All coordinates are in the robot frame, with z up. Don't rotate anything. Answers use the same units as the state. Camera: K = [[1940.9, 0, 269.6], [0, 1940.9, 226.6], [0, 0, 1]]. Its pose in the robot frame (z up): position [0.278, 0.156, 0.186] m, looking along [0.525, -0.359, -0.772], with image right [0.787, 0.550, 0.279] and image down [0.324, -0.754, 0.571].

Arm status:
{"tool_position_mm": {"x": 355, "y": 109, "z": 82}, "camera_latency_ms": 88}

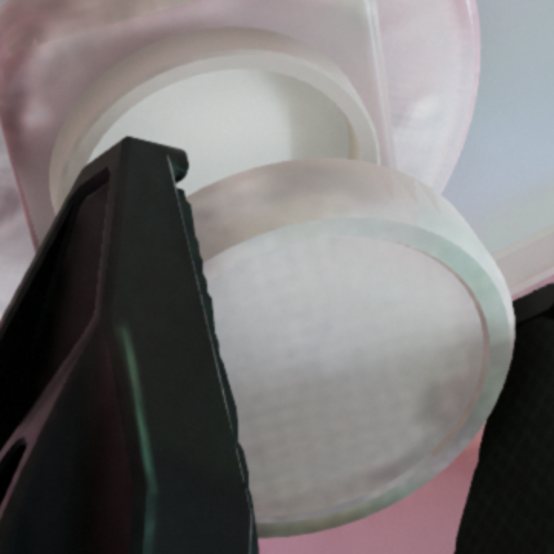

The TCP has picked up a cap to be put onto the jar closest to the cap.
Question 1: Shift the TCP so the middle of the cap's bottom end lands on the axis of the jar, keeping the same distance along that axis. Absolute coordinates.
{"x": 354, "y": 110, "z": 82}
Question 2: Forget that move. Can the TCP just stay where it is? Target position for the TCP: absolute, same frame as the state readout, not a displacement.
{"x": 355, "y": 109, "z": 82}
